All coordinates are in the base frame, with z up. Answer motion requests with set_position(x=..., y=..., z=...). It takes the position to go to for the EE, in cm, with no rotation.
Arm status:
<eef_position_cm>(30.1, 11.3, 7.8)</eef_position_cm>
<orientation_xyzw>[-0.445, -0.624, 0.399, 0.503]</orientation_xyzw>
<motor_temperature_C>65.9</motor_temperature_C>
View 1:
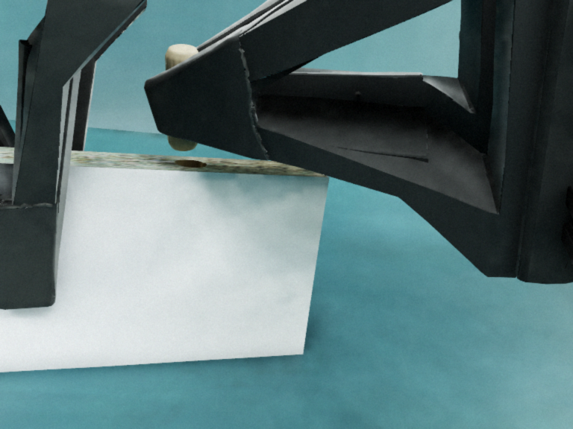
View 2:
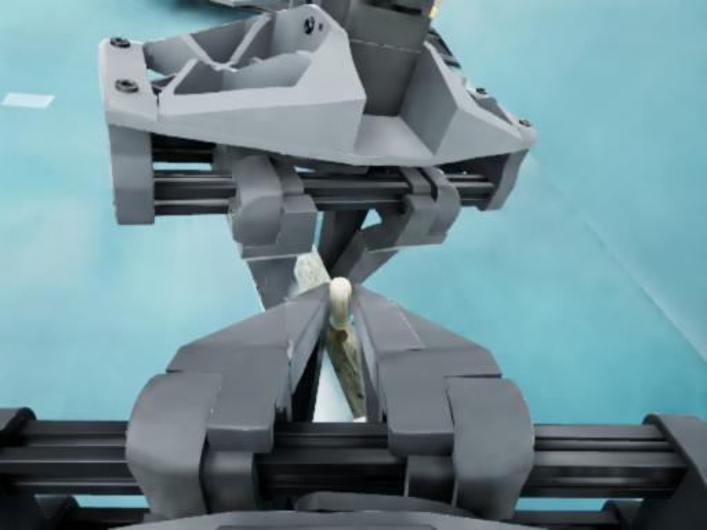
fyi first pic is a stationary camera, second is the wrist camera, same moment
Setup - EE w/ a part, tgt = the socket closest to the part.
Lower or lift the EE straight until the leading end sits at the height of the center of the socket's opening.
set_position(x=30.1, y=11.3, z=7.4)
